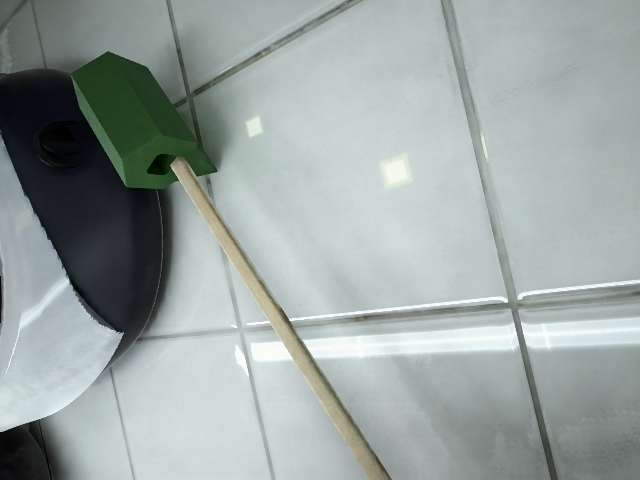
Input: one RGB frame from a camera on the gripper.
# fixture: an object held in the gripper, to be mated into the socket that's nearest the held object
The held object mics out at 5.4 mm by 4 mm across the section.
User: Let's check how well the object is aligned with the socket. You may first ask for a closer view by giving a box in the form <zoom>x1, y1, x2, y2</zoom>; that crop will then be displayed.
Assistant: <zoom>110, 100, 250, 240</zoom>
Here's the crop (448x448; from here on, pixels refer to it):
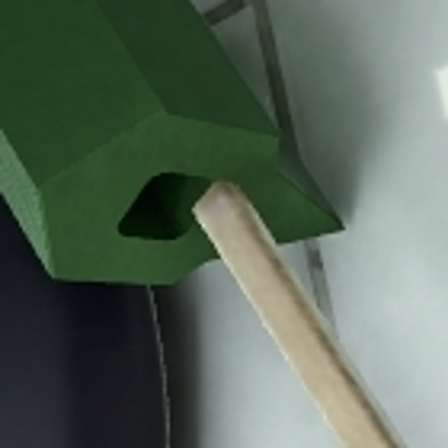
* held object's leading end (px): (216, 199)
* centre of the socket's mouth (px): (168, 207)
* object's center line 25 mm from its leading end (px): (324, 367)
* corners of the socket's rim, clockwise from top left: (155, 169), (224, 180), (180, 242), (110, 235)
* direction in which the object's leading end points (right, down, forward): [-0.57, -0.79, 0.21]
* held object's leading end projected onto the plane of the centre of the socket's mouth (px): (198, 170)
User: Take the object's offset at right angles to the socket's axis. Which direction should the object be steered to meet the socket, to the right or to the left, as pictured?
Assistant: It should be steered to the left.
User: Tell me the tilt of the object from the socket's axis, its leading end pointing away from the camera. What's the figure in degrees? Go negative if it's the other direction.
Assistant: 0
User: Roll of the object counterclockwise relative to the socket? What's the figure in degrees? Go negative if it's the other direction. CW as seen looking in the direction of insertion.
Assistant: -6
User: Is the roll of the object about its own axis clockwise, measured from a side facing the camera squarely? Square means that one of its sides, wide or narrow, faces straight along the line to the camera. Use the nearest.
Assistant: no
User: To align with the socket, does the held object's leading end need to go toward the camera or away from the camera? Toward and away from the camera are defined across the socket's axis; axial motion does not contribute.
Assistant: away
